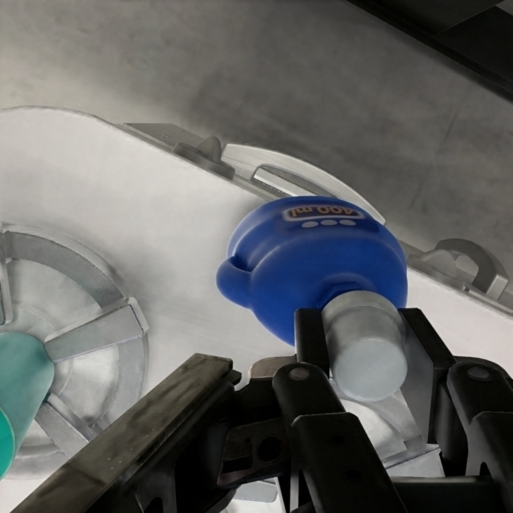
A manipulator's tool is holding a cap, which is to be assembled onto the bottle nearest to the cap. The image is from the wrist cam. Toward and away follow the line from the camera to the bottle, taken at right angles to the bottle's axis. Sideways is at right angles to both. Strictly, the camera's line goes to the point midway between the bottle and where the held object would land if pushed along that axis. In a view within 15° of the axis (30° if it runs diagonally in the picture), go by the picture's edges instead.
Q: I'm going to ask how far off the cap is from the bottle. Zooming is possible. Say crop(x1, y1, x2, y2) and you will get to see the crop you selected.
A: crop(280, 260, 440, 420)
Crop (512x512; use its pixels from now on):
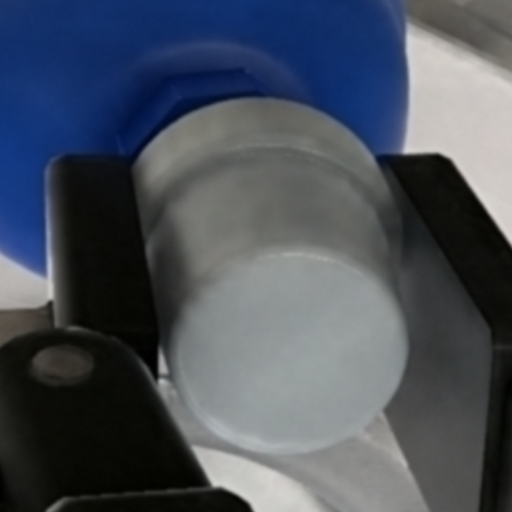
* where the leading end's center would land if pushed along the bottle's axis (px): (228, 184)
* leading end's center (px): (251, 221)
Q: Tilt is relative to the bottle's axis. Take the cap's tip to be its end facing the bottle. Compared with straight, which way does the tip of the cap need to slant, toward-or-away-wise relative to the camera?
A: Away from the camera
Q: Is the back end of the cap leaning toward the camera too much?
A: No
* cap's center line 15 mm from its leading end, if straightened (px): (289, 283)
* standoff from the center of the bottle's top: 10 mm
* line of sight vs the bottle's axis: 22 deg
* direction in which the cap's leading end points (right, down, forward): [0.05, -0.33, 0.94]
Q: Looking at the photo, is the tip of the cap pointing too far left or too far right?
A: It's pointing too far right.
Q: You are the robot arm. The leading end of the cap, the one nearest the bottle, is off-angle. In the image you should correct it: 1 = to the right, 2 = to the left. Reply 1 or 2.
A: 2
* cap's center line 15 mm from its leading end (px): (272, 302)
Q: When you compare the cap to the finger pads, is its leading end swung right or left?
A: right
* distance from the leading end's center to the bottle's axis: 0 mm
